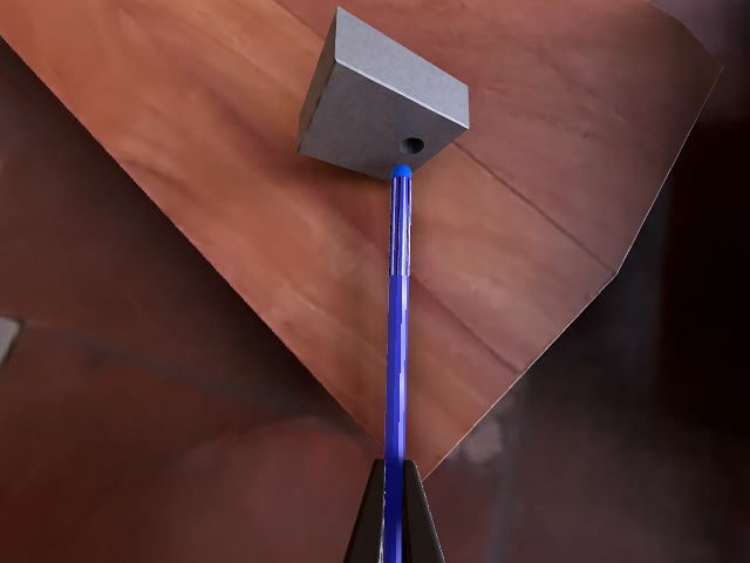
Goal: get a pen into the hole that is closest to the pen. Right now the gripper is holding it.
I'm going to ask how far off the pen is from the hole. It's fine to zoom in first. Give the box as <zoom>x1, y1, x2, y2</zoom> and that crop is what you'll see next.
<zoom>320, 120, 470, 270</zoom>
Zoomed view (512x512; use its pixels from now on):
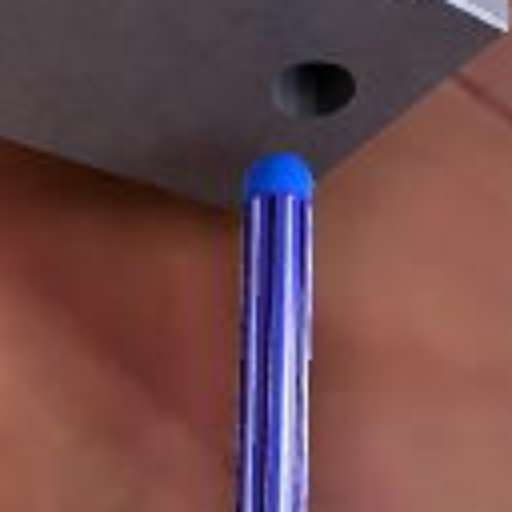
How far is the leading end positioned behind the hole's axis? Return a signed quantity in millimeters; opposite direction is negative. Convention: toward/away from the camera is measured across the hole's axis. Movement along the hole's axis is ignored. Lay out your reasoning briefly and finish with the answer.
Leading end at (278, 165), hole at (312, 91)
Gap along the axis ≈ 4.6 mm
Pushed straight in, it lands at (279, 123)
Its miss has a component of 31.2 px away from the viewer
Scale that way ≈ 6.49 px/mm
Offset = 31.2 / 6.49 = 4.8 mm
So: 4.8
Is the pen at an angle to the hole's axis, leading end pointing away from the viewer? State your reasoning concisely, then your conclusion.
Leading end at (278, 165)
20 mm back along its center line: (273, 361)
If it were straight, that would be at (277, 356)
The difference has a component of 6.1 px away from the viewer
At about 3.74 px/mm, that's 6.1 / 3.74 = 1.6 mm
Its rear end leans asin(1.6 / 20) = 5° that way, so its leading end points toward the viewer
So: No
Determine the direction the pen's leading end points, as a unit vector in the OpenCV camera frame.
[0.03, -1.00, 0.07]
